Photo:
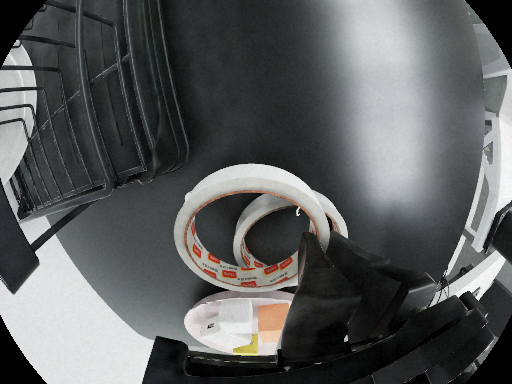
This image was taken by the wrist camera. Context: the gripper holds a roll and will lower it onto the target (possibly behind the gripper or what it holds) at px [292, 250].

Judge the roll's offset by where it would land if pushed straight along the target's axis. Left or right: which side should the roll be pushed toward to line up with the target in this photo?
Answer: right
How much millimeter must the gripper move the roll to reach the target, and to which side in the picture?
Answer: 26.8 mm to the right
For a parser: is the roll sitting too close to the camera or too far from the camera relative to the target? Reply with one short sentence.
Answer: It is too close to the camera.
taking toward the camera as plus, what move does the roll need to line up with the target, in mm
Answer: -29.3 mm
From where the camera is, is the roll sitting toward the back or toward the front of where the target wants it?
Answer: front
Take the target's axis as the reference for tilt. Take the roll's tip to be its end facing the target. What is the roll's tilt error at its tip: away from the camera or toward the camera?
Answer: The tip is off by 4° toward the camera.
